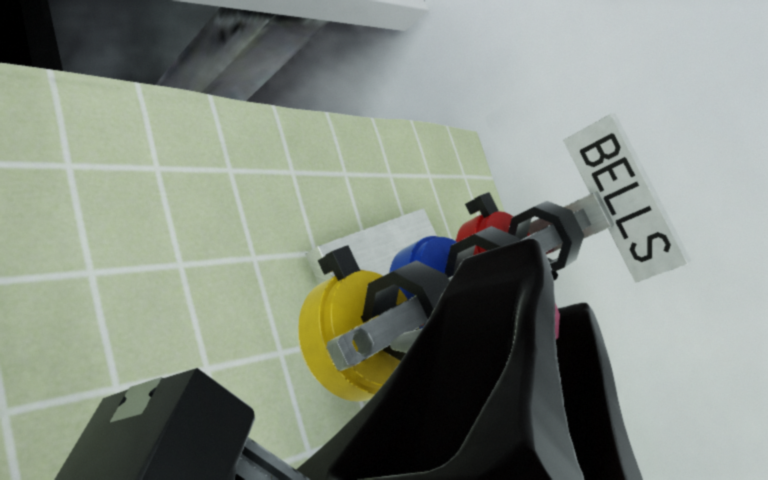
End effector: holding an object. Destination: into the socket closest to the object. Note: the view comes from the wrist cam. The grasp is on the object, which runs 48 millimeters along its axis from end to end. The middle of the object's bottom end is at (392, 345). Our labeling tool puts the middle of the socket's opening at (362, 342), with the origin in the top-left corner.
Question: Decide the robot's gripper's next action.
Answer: Swing the object's tail end 6.1 degrees up in the image, pivoting on its leading end. Shift the object 3.9 mm up in the image and 1.1 mm towards the camera. Then guide it straight in.
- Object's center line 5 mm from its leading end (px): (405, 342)
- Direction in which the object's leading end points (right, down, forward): [-0.70, 0.27, 0.67]
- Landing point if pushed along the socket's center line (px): (370, 354)
